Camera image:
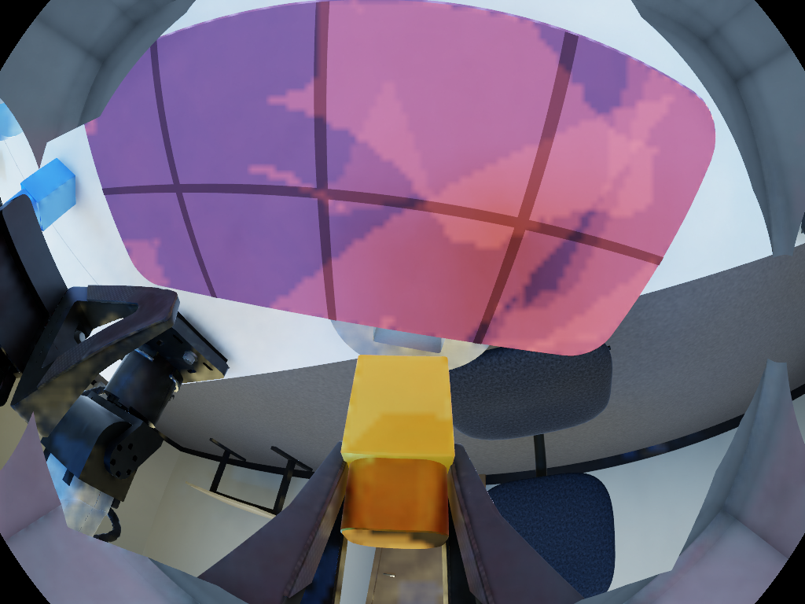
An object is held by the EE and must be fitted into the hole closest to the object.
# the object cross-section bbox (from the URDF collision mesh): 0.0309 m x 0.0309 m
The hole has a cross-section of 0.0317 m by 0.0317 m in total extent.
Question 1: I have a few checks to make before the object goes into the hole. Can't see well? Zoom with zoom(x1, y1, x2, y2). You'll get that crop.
zoom(200, 220, 580, 600)
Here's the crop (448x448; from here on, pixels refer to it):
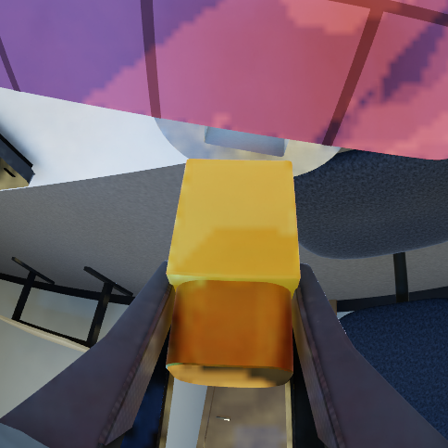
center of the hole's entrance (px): (248, 123)
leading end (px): (239, 192)
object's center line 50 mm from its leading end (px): (231, 347)
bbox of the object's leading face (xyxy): [186, 157, 292, 220]
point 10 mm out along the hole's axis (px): (245, 145)
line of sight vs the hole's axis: 48°
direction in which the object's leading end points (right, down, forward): [0.04, -0.60, 0.80]
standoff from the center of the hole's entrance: 28 mm
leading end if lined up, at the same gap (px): (237, 188)
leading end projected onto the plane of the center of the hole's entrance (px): (250, 128)
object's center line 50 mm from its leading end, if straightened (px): (212, 350)
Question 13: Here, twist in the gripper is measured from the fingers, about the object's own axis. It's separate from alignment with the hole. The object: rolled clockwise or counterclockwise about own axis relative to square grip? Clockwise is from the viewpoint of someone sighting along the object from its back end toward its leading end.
counterclockwise
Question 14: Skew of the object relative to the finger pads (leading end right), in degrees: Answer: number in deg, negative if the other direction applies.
0
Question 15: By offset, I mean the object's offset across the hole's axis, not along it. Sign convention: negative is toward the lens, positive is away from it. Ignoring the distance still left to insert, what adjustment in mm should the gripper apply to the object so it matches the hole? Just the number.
-2
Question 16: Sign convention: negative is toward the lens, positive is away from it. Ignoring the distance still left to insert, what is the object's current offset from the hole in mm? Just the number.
2
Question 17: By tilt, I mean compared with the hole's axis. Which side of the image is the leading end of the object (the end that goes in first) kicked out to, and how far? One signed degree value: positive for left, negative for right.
5°
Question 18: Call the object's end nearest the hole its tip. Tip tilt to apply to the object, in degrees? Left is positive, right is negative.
-5°
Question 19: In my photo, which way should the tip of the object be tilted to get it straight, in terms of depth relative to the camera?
Toward the camera
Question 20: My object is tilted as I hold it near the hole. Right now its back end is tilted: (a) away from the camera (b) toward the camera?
b
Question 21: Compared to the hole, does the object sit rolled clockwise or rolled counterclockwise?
counterclockwise
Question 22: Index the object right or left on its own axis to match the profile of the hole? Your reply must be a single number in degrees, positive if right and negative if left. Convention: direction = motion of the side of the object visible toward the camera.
8
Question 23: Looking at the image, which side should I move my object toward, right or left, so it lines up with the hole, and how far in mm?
Left, 1 mm
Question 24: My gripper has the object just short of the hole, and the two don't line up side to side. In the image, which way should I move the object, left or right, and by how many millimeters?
Left, 1 mm
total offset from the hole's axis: 2 mm
